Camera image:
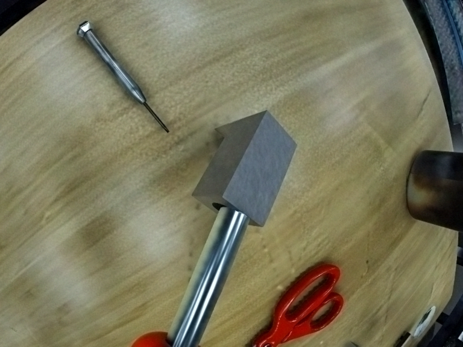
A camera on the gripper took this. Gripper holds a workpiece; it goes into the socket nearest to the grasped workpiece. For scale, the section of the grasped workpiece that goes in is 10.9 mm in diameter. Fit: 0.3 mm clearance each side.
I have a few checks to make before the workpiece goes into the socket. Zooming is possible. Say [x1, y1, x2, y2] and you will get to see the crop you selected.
[180, 190, 310, 320]
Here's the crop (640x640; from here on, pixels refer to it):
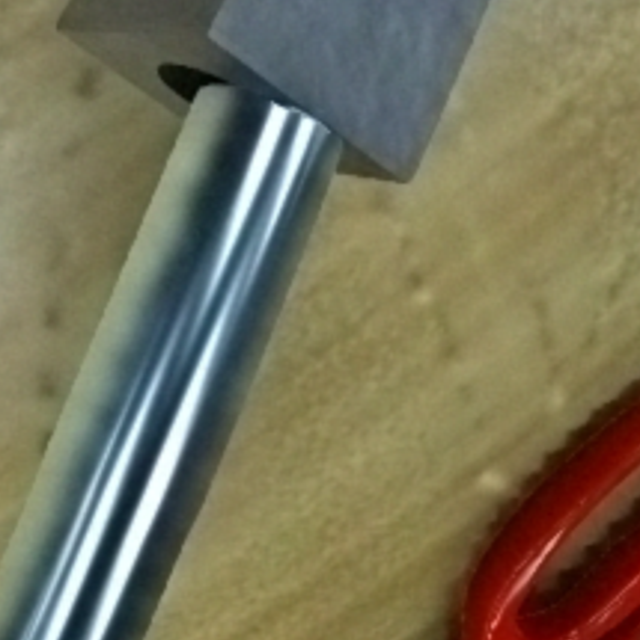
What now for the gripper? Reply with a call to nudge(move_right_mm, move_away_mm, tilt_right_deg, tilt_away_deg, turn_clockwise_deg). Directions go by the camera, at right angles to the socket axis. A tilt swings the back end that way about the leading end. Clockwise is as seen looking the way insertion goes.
nudge(-3.3, 6.1, -4, -1, 0)
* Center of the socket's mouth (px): (226, 103)
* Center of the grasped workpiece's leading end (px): (272, 115)
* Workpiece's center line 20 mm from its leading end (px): (161, 384)
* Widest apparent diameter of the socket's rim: 155 px
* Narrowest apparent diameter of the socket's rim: 38 px
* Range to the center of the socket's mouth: 8.8 cm
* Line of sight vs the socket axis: 76°
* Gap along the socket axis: 0.09 cm
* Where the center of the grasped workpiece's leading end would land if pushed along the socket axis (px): (277, 104)
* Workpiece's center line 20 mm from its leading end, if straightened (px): (142, 375)
